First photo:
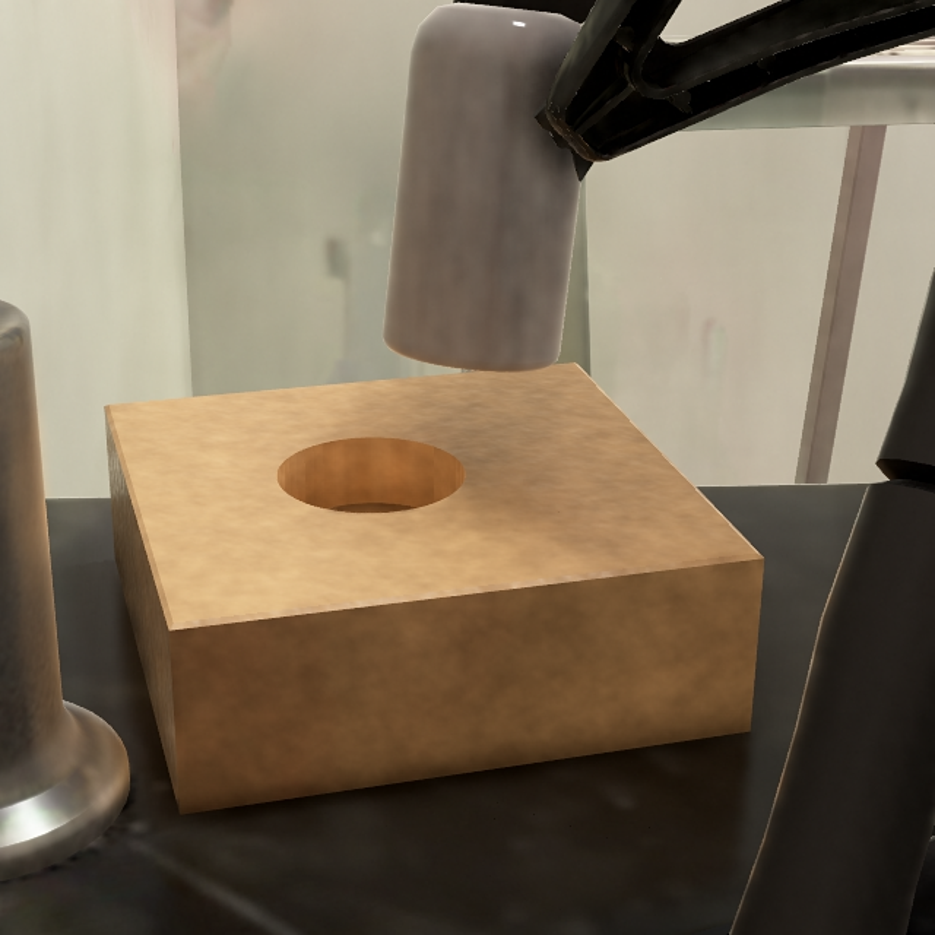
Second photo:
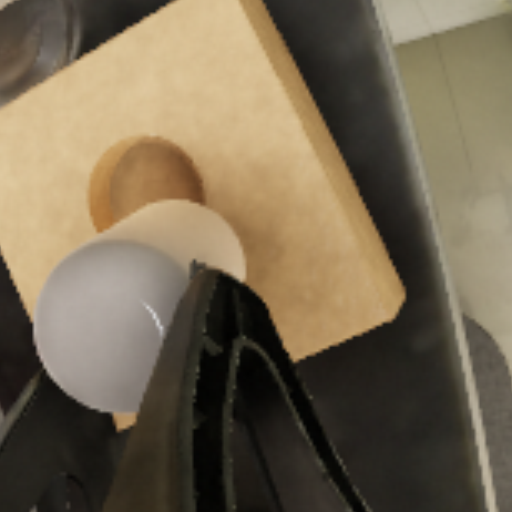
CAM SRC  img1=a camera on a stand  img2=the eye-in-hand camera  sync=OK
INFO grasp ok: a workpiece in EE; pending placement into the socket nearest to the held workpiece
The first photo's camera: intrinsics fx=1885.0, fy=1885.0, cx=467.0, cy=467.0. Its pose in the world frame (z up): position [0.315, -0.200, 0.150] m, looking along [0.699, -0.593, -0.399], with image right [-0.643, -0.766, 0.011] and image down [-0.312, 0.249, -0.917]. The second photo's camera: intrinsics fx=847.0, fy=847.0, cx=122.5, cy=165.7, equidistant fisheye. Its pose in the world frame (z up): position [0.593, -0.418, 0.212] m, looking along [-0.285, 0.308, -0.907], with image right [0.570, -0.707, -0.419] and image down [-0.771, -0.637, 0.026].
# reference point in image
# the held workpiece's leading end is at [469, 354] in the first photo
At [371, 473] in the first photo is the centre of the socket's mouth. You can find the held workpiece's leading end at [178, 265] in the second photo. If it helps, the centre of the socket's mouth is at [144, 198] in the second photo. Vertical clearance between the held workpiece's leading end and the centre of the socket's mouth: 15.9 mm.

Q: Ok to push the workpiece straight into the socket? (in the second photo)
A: No. Tilt the workpiece's back end 6° up in the image and 9° farther from the camera, pivoting on its leading end. Move the workpiece 16.4 mm up in the image and 10.7 mm farther from the camera. Then guide it straight in.
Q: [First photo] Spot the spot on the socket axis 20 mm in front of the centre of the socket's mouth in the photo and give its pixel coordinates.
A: [370, 355]
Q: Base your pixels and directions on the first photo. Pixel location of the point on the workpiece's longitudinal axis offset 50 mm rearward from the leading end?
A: [505, 39]
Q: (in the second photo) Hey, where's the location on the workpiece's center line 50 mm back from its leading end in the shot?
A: [116, 331]
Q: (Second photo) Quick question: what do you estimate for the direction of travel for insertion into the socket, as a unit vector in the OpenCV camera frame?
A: [0.42, -0.03, 0.91]
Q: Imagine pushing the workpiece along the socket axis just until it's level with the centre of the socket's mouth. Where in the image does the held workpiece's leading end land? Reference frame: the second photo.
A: [203, 256]
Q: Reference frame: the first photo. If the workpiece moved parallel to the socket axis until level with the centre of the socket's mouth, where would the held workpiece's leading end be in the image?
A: [468, 445]
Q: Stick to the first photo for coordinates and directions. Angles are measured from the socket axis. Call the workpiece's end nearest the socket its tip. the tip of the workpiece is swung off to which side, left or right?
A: left
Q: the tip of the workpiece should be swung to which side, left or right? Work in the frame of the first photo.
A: right
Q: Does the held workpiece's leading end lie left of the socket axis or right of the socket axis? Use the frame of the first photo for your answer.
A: right
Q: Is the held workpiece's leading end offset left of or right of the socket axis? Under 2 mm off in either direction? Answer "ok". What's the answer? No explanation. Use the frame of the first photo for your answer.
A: right
